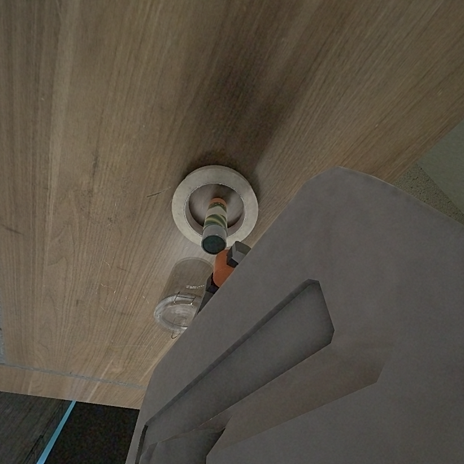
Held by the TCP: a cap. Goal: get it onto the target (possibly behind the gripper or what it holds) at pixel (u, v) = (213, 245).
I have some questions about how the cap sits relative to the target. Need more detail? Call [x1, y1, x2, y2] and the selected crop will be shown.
[160, 200, 260, 300]
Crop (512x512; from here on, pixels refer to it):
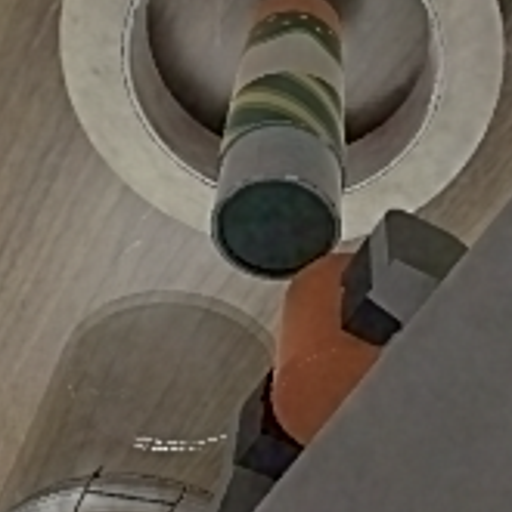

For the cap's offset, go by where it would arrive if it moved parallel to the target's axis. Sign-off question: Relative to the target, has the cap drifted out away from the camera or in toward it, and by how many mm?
Out away from the camera, 12.6 mm

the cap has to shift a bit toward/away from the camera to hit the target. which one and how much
toward, 12.6 mm

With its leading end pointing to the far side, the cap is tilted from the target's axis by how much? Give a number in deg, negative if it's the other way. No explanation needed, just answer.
2
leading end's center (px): [354, 309]
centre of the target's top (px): [276, 230]
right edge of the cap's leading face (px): [425, 312]
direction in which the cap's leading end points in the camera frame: [0.00, -0.48, 0.88]
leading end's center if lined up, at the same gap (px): [273, 254]
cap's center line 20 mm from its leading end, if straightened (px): [356, 388]
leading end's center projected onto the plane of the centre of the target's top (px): [353, 284]
